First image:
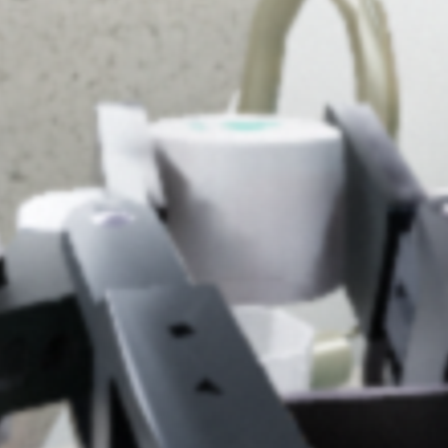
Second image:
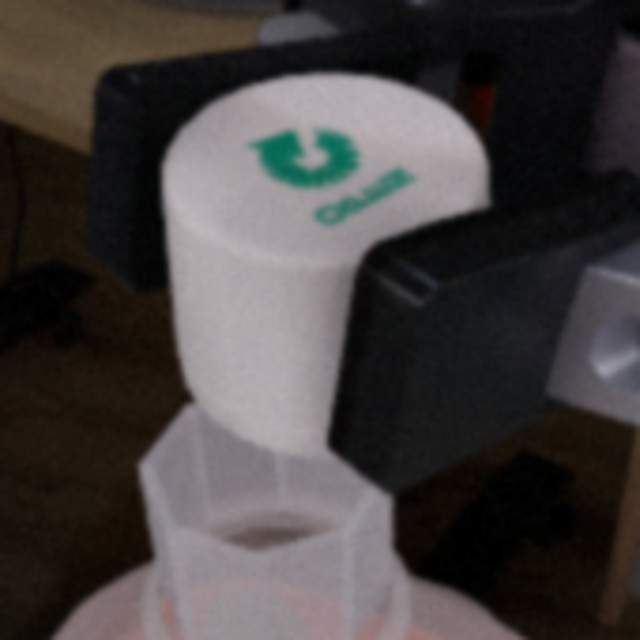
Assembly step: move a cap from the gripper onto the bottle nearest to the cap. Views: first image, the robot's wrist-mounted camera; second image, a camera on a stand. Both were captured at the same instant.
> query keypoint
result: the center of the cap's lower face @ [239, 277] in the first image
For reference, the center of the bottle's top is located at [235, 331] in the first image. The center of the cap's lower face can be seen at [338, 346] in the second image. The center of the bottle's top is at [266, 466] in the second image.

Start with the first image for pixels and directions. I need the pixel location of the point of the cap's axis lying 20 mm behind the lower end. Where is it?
[243, 148]
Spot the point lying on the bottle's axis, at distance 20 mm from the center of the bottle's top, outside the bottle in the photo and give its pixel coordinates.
[243, 215]
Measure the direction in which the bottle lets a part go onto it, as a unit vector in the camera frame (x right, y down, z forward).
[-0.02, 0.97, 0.22]
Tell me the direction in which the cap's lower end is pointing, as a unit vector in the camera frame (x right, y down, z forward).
[0.00, 0.99, 0.17]
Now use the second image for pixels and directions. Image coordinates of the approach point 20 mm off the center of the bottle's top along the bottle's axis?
[254, 321]
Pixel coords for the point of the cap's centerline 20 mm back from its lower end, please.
[327, 186]
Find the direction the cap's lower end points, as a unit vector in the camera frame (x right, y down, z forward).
[-0.02, 0.63, 0.77]
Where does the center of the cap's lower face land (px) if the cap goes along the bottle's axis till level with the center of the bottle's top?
[340, 434]
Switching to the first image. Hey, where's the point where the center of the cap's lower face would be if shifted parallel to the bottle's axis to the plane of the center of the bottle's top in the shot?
[234, 353]
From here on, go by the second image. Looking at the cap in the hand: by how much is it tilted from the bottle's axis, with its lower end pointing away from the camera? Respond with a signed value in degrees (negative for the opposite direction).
2.7
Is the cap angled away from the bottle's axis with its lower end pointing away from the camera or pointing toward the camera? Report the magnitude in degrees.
Away, 2.7°
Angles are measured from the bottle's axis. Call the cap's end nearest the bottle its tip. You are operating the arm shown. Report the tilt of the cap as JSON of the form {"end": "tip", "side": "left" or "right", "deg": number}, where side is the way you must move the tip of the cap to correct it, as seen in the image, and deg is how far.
{"end": "tip", "side": "left", "deg": 2.1}
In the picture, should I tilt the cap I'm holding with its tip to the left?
Yes
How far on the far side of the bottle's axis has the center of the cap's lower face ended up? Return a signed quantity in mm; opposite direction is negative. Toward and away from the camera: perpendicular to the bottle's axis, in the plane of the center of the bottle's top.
4.6
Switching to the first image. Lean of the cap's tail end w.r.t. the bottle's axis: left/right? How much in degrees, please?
Left, 1.3°
